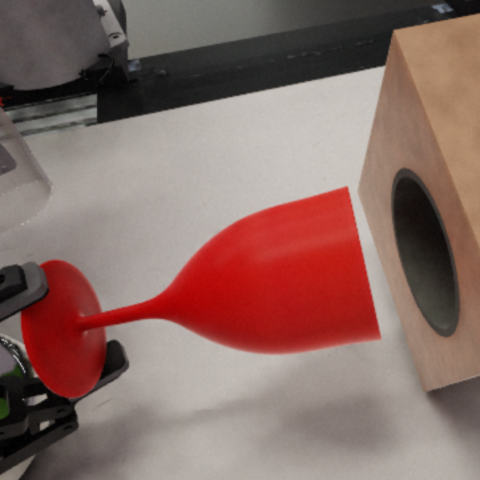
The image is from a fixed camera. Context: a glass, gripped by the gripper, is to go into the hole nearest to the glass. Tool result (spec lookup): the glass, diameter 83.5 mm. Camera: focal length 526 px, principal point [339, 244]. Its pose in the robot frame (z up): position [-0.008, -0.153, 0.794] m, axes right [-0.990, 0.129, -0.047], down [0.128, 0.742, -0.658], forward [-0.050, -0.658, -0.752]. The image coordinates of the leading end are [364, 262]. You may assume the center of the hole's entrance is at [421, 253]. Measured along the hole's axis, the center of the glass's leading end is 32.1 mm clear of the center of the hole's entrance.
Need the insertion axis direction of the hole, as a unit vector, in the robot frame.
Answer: [-0.99, -0.16, 0.00]
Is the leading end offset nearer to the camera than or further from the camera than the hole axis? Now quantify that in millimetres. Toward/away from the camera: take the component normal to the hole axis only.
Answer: Can't tell exactly from this view: probably between 4.0 mm nearer and 6.0 mm further. I'd look again from closer, or from another side.
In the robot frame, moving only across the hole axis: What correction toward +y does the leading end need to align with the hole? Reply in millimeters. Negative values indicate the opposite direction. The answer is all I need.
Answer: 0.7
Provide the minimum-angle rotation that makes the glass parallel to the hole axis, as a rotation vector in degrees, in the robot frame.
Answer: [1, -7, 8]
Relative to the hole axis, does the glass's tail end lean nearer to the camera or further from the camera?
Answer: Further
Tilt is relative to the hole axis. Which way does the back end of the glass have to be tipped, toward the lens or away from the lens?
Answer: Toward the lens
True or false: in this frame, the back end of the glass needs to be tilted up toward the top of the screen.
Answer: False
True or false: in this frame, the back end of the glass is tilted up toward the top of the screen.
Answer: True
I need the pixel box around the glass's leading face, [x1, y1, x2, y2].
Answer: [347, 185, 382, 339]
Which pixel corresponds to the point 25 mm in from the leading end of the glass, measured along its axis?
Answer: [319, 272]
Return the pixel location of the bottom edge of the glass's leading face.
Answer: [382, 339]
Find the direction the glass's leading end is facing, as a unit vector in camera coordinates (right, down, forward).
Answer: [0.98, -0.22, -0.04]
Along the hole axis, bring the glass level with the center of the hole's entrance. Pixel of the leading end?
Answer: [421, 247]
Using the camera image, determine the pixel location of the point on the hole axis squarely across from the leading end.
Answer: [365, 267]
